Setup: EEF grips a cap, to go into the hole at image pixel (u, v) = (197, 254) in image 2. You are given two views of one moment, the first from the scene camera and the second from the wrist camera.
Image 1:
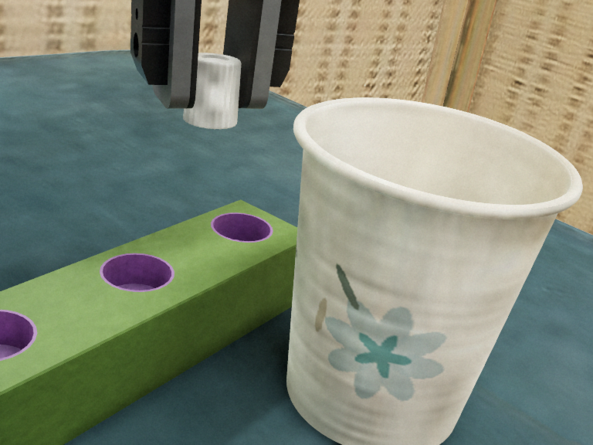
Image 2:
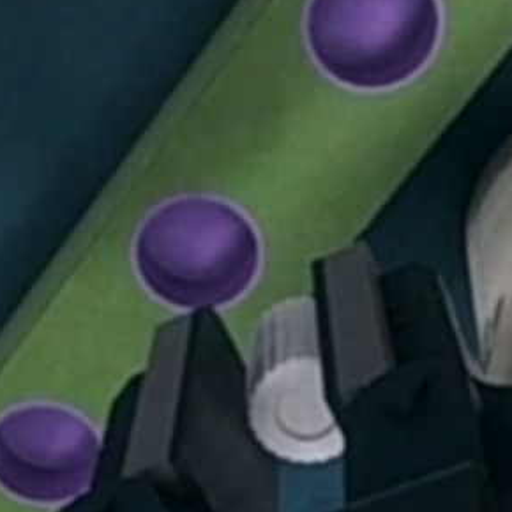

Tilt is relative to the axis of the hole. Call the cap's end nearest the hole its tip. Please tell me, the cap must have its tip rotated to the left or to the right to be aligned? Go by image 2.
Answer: To the left.

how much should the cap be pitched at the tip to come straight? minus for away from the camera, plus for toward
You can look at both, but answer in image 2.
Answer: +3.8°

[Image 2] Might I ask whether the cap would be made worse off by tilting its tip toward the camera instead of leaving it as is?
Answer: No

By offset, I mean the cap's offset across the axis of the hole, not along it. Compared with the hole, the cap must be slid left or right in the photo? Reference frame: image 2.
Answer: Left

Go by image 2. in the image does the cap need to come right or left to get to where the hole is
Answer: left

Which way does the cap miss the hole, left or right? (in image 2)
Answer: right

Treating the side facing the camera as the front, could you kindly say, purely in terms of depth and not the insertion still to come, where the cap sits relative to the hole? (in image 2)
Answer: In front of it
